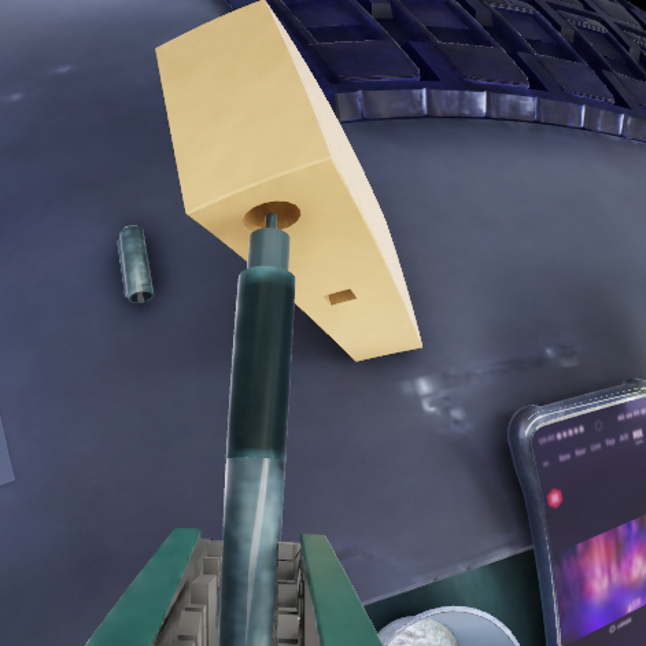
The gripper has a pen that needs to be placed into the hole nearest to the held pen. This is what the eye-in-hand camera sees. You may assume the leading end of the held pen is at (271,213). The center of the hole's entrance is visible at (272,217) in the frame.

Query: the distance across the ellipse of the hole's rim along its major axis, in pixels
59 px
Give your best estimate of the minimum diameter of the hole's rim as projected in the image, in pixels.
30 px
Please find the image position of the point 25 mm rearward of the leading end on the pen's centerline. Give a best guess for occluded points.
(263,337)
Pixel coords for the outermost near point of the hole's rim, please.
(267,201)
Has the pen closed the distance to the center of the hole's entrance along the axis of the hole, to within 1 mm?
Yes
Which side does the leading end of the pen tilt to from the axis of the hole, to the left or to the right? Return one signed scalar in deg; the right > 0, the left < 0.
+14
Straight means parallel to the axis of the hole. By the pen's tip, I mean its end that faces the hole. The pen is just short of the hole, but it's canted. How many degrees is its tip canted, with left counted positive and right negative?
-14°
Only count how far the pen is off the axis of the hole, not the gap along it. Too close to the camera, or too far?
Too close.
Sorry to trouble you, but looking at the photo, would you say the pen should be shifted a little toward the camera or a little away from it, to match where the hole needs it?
away
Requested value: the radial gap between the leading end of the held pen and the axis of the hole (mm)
1.9 mm
